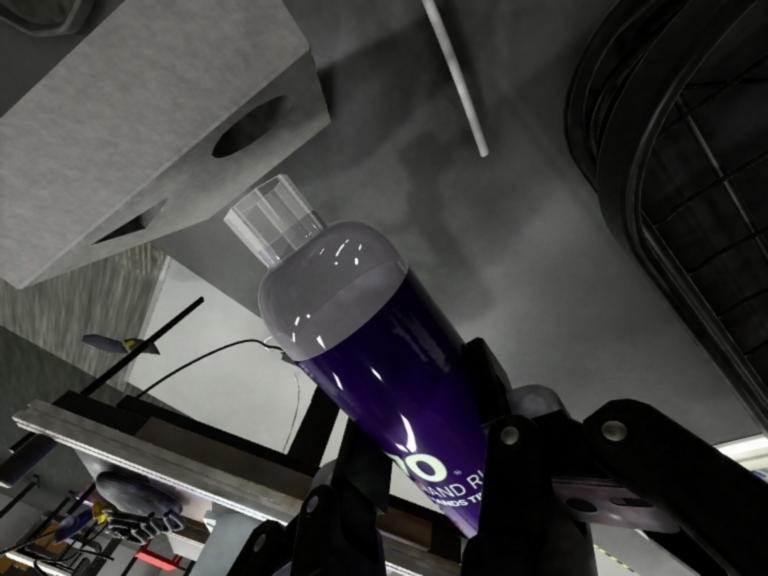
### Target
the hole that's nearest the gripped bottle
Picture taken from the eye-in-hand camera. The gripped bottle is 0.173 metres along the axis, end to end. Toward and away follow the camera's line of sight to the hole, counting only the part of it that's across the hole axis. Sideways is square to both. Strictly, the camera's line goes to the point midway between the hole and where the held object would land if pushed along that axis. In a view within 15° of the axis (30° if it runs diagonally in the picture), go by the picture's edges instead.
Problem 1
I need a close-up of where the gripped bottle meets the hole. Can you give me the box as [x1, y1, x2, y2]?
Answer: [50, 0, 490, 440]
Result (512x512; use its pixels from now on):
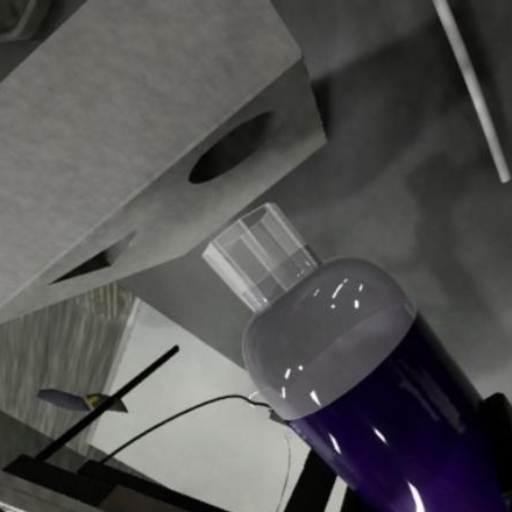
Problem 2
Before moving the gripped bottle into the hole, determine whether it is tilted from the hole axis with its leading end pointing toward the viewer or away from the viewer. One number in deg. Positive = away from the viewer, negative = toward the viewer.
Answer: +4
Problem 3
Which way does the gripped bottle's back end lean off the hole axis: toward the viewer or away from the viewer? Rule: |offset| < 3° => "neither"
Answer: toward
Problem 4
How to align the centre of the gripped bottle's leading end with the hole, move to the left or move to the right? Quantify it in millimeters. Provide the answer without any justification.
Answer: right, 11 mm
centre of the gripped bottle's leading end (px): [239, 229]
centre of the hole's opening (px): [236, 148]
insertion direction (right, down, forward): [-0.56, -0.74, -0.37]
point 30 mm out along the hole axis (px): [320, 256]
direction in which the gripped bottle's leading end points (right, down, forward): [-0.58, -0.75, -0.30]
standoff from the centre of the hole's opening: 13 mm
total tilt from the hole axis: 4°
